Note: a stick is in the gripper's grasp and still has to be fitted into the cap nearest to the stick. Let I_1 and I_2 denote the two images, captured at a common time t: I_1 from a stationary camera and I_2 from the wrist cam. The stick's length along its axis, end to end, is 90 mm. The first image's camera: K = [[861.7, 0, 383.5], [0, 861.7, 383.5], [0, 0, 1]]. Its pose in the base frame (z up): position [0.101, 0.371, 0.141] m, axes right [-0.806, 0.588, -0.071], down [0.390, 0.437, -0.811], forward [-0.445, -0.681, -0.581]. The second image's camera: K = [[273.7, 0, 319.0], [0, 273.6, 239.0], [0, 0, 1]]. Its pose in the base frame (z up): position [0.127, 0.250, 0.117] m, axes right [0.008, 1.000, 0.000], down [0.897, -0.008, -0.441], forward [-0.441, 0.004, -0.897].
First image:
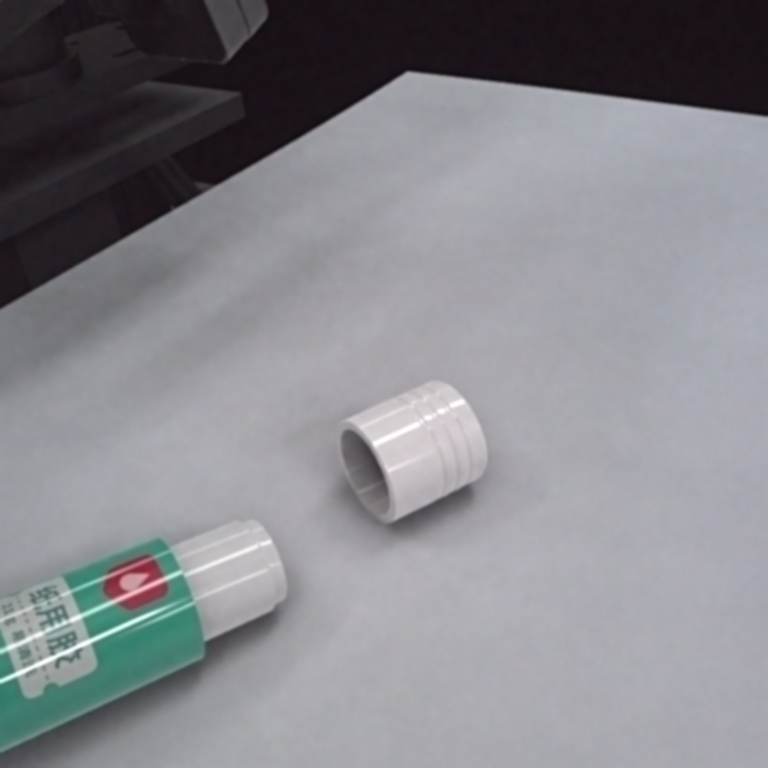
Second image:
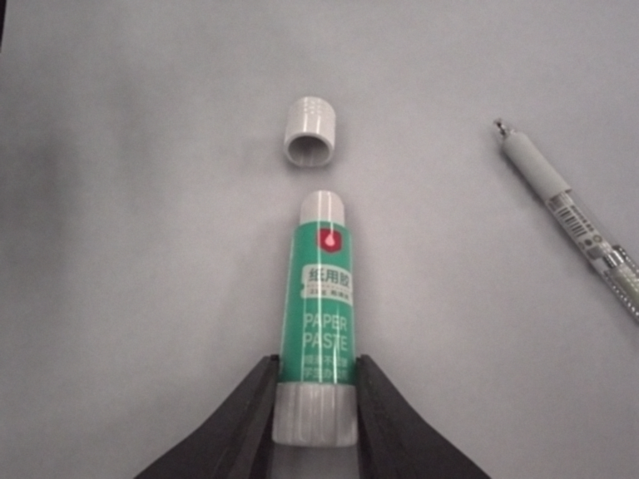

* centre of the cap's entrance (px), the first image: x=364, y=472
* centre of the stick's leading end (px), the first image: x=266, y=559
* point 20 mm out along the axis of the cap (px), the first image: x=285, y=509
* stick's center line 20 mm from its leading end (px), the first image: x=174, y=599
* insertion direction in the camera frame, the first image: [0.84, -0.36, 0.40]
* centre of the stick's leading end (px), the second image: x=322, y=203
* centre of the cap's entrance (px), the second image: x=308, y=151
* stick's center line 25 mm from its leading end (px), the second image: x=321, y=249
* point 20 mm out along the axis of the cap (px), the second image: x=305, y=183
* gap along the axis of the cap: 29.1 mm
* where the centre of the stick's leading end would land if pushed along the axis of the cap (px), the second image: x=325, y=155
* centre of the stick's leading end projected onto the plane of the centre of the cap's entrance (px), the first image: x=385, y=501
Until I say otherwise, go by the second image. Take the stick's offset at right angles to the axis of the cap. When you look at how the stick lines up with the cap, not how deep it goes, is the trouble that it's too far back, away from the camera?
Yes
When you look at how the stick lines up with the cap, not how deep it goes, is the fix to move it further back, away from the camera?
No
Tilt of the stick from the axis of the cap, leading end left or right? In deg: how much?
1 degree left
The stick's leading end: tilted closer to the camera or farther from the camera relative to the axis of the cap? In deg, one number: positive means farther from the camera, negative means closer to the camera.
+6
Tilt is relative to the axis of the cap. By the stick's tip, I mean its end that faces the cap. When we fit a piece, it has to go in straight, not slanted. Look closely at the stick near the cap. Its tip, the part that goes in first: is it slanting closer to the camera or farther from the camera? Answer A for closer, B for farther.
B
